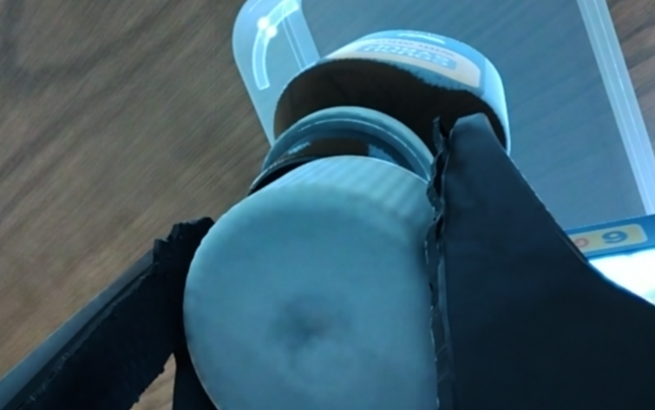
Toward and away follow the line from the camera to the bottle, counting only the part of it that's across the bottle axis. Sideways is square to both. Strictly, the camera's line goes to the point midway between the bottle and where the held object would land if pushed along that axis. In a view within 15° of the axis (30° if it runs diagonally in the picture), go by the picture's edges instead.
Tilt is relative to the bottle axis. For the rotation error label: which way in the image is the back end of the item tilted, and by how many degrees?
Left, 5°
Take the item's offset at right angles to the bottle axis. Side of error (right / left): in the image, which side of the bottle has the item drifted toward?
Right
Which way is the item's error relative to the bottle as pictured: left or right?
Right
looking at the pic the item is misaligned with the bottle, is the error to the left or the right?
to the right
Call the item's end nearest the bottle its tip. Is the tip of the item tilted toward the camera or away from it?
away
